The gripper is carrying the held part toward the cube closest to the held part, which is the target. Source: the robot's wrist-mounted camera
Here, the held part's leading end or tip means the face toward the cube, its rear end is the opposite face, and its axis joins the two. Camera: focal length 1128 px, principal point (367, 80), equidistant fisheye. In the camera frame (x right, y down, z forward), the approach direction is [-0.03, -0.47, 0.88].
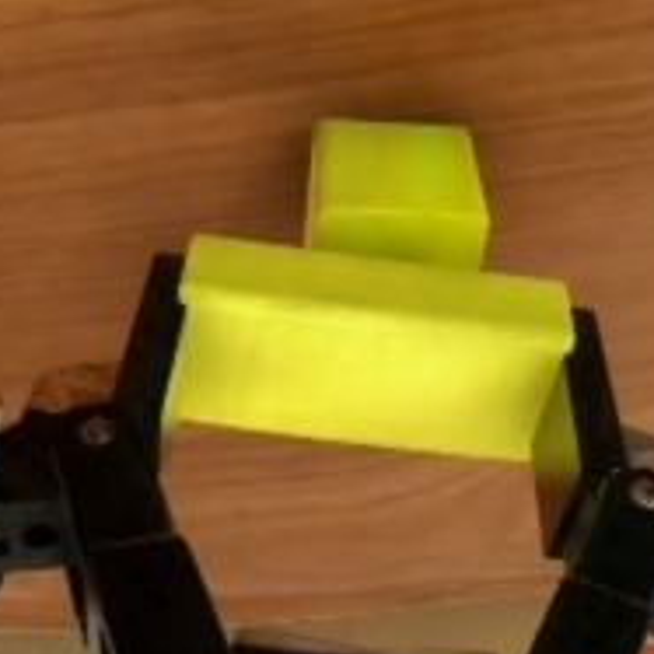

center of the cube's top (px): (394, 283)
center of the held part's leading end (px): (368, 322)
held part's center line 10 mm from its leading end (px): (366, 364)
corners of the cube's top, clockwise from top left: (312, 208), (492, 216), (468, 350), (303, 344)
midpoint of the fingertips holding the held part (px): (368, 308)
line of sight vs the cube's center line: 38°
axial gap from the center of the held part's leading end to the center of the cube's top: 7.2 mm
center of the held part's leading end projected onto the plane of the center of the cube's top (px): (366, 295)
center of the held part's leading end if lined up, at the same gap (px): (396, 310)
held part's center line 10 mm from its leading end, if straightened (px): (370, 363)

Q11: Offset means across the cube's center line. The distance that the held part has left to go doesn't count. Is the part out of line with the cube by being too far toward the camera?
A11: No

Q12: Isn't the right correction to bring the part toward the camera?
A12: Yes

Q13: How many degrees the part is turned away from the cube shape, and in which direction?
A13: 4° clockwise

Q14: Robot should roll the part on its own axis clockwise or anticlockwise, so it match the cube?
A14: anticlockwise

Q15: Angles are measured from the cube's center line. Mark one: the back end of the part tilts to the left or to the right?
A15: left

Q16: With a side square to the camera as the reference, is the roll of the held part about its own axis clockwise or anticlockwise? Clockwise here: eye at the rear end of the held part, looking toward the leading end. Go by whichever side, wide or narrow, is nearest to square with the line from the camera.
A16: clockwise
